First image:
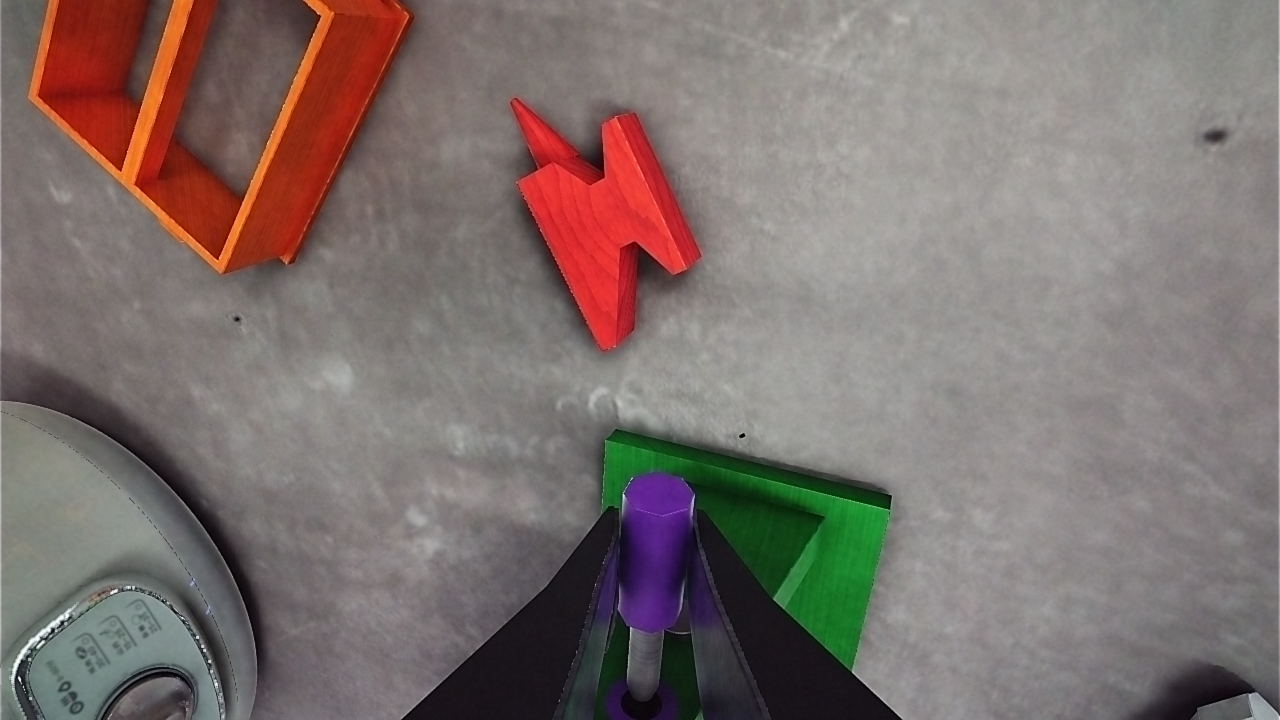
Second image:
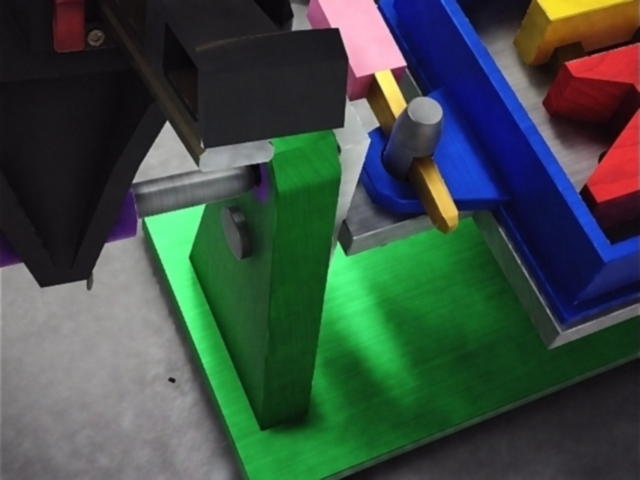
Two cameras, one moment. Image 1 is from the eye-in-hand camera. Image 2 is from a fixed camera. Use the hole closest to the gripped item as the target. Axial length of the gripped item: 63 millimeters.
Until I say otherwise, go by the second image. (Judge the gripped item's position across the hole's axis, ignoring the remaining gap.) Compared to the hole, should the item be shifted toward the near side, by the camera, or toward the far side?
Toward the near side, 1.9 mm.

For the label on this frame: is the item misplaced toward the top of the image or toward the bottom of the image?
Bottom

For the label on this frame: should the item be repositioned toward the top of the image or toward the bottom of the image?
Top

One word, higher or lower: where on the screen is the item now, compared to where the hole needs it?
lower

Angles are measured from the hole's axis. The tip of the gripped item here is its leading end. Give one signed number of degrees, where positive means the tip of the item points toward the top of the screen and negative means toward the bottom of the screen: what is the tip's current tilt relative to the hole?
-5

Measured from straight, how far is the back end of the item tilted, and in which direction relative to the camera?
4°, toward the camera

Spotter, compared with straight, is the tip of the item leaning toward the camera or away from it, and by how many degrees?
Away from the camera, 4°

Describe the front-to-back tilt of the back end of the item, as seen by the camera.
Leaning toward the camera
